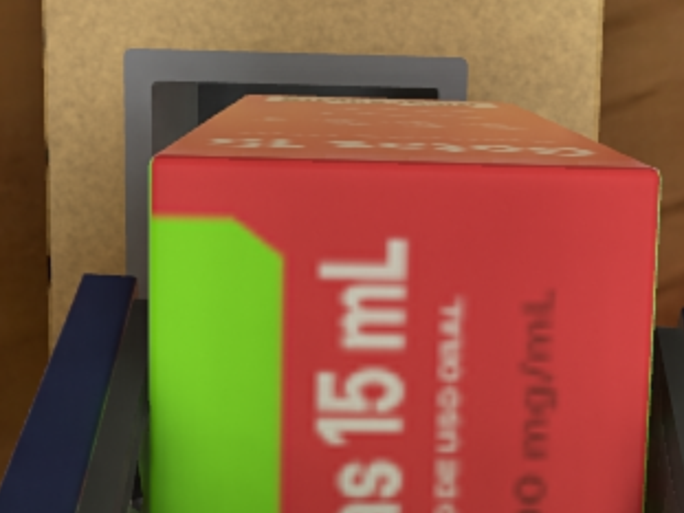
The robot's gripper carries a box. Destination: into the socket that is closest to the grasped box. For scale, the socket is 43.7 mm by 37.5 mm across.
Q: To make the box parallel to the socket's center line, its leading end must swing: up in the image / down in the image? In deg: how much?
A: Up, 1°
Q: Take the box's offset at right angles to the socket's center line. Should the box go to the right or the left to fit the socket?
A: It should go to the left.
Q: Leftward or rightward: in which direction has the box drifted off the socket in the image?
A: Rightward
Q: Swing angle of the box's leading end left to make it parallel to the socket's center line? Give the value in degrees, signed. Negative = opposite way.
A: -3
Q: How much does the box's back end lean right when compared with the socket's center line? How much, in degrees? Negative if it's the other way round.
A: 3
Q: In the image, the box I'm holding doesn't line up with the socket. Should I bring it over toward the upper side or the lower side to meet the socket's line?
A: lower
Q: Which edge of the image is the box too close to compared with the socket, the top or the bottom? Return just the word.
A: top
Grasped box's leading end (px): (377, 257)
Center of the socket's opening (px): (295, 250)
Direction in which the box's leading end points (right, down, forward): [-0.10, -0.15, 0.98]
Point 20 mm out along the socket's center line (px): (280, 276)
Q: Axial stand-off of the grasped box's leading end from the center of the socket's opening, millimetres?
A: Can't tell exactly when looking along the axis: roughly 10 to 31 mm. A look from the side would help.
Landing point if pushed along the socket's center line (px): (380, 241)
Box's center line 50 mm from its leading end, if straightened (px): (357, 347)
